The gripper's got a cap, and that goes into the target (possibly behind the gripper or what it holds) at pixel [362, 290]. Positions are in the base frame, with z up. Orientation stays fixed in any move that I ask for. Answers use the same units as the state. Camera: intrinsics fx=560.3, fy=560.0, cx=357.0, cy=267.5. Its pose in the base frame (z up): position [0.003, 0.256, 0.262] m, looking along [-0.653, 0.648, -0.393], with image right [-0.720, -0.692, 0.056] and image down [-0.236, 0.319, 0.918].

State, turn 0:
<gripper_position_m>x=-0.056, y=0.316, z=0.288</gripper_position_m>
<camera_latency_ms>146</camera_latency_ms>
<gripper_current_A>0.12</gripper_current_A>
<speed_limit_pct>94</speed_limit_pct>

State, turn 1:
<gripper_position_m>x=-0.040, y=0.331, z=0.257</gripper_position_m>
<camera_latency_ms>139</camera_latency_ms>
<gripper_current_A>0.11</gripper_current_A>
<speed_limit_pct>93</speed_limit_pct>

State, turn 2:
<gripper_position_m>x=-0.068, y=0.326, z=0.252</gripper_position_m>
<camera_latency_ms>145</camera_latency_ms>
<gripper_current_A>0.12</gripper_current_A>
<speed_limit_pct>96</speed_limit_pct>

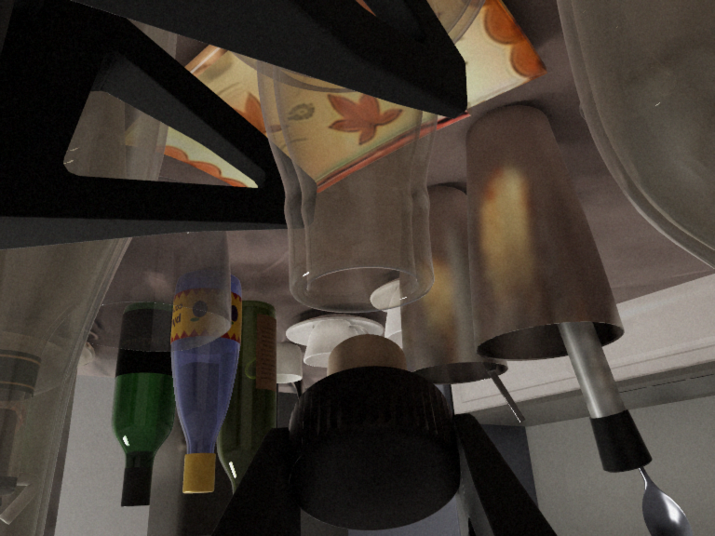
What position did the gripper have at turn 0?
x=-0.056, y=0.316, z=0.288
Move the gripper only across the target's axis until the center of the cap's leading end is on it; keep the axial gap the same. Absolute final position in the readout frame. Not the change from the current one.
x=-0.068, y=0.326, z=0.252
